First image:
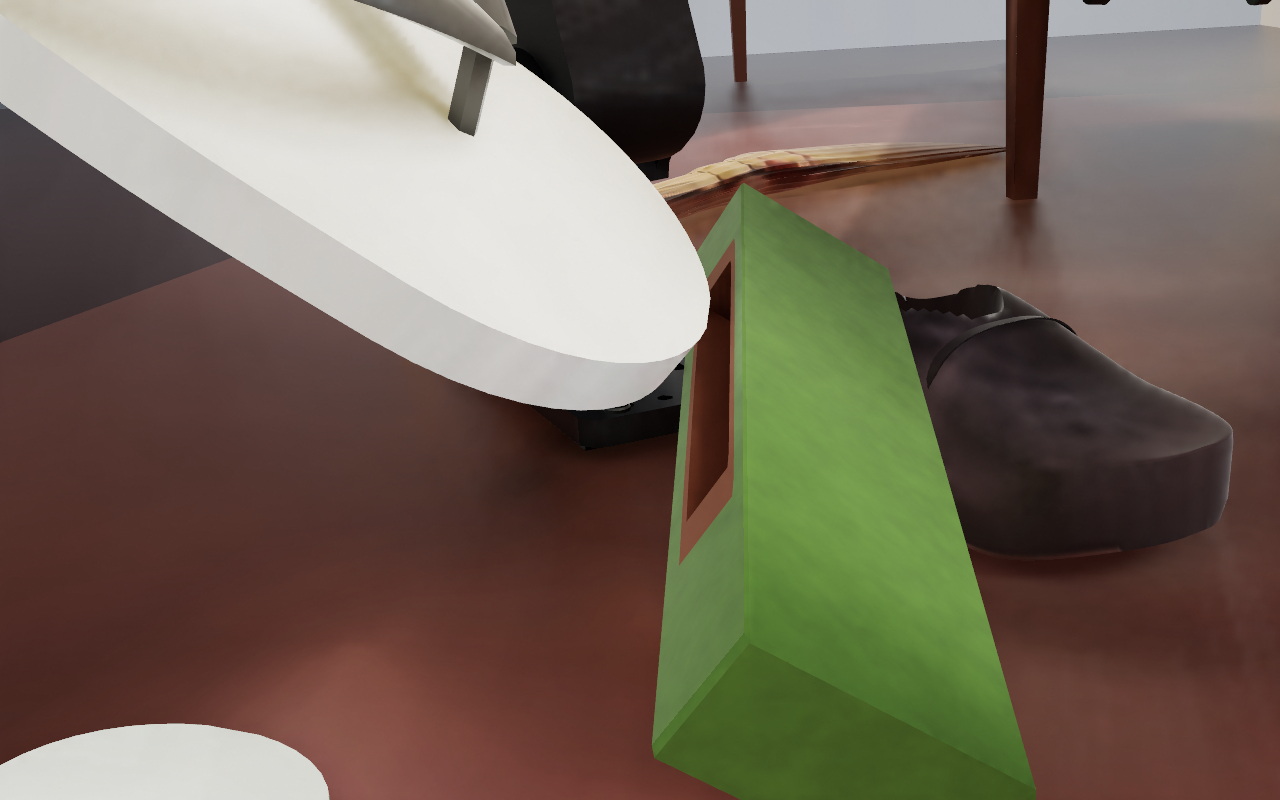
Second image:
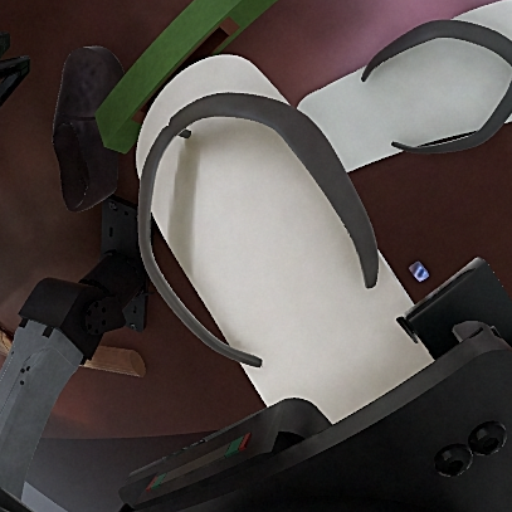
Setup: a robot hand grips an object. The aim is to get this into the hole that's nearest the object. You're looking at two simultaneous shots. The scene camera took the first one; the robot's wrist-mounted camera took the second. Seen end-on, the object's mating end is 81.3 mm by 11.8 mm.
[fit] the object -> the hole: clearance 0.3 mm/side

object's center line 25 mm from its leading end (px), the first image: (580, 258)
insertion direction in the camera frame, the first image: [0.86, 0.47, 0.19]
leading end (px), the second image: (175, 85)
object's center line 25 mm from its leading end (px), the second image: (185, 104)
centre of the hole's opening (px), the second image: (182, 72)
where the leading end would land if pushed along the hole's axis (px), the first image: (715, 343)
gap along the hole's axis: 5.2 mm
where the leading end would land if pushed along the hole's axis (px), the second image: (172, 81)
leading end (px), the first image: (692, 330)

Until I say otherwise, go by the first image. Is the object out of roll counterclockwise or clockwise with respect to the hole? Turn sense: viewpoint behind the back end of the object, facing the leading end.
clockwise

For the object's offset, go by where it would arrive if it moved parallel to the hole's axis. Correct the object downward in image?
Yes

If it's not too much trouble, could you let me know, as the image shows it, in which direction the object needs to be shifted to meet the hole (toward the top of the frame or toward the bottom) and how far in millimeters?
Toward the bottom of the frame, 4.8 mm
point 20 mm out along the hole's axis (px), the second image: (192, 88)
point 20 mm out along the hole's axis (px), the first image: (616, 318)
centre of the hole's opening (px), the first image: (711, 371)

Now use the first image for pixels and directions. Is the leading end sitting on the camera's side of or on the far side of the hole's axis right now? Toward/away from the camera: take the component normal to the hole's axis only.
far side

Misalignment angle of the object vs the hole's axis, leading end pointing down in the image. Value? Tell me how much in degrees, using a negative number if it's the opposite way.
3

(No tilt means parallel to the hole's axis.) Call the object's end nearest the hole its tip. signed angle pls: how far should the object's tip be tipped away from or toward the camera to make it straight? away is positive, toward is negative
-3°
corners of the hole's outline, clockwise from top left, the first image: (731, 258), (728, 465), (685, 524), (699, 305)

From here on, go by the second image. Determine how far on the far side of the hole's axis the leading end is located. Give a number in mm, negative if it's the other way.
2.3
